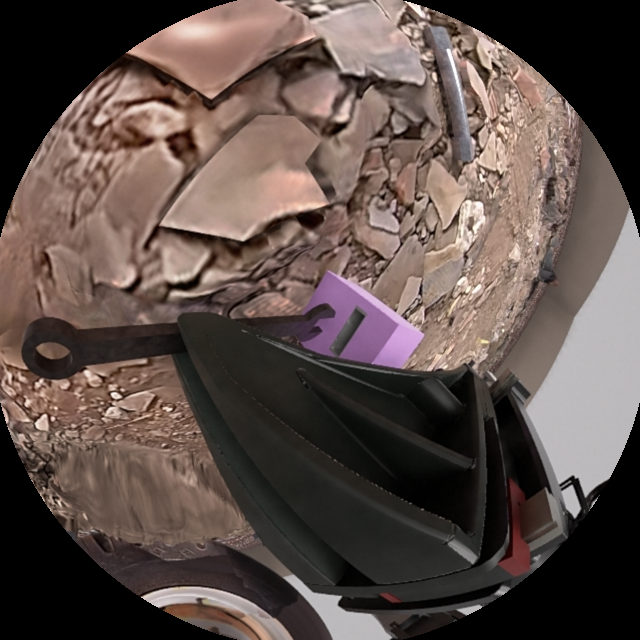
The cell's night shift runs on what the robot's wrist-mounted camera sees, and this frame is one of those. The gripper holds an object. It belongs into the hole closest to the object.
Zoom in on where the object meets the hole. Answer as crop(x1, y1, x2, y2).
crop(200, 200, 420, 420)
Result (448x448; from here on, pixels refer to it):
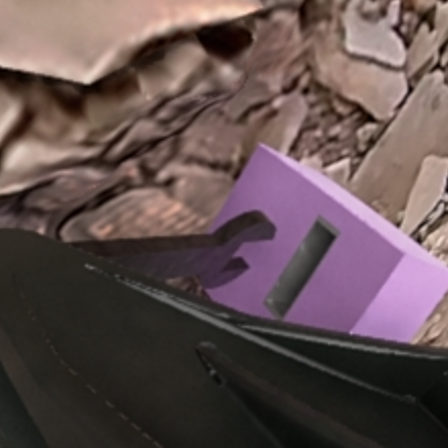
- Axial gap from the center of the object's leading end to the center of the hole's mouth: 15.2 mm
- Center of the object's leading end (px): (257, 248)
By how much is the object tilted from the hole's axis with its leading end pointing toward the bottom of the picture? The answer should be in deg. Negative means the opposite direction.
-11.7
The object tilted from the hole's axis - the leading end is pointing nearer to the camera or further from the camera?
Further
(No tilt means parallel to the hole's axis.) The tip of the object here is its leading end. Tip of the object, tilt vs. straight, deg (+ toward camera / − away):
-14.8°
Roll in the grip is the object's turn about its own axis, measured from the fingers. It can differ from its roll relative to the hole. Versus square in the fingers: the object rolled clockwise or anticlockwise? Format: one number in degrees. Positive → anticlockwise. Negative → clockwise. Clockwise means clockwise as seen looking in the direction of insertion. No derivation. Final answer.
-4.9
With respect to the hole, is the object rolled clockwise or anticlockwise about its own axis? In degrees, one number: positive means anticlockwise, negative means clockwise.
-11.0
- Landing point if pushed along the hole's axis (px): (294, 258)
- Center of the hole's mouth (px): (299, 269)
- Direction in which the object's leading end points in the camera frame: [0.56, -0.05, 0.83]
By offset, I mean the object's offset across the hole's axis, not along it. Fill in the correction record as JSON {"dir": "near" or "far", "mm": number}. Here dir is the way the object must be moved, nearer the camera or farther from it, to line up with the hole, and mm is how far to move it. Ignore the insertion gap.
{"dir": "near", "mm": 3.0}
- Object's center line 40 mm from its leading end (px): (143, 261)
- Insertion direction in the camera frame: [0.71, 0.19, 0.68]
